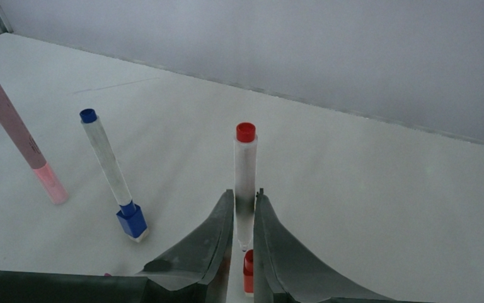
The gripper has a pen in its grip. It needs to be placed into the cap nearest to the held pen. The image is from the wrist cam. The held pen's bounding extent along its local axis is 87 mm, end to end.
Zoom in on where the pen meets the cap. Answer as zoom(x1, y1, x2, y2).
zoom(190, 180, 290, 280)
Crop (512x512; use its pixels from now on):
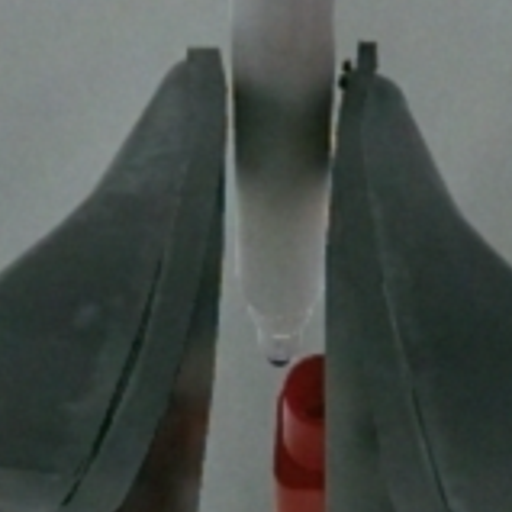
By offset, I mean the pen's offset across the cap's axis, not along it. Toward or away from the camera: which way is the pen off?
Away from the camera
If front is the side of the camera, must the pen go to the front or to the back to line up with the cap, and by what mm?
To the front, 2.1 mm.
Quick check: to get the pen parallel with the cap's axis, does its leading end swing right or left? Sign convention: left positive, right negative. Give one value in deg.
-1
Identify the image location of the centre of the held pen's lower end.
[279, 359]
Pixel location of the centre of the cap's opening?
[323, 388]
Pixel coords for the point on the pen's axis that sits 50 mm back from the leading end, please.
[283, 60]
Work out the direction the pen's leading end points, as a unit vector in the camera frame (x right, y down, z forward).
[0.00, 0.75, 0.66]
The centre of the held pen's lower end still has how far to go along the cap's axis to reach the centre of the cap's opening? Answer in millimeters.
2.5 mm
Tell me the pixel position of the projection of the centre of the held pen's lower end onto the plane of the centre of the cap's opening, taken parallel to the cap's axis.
[280, 371]
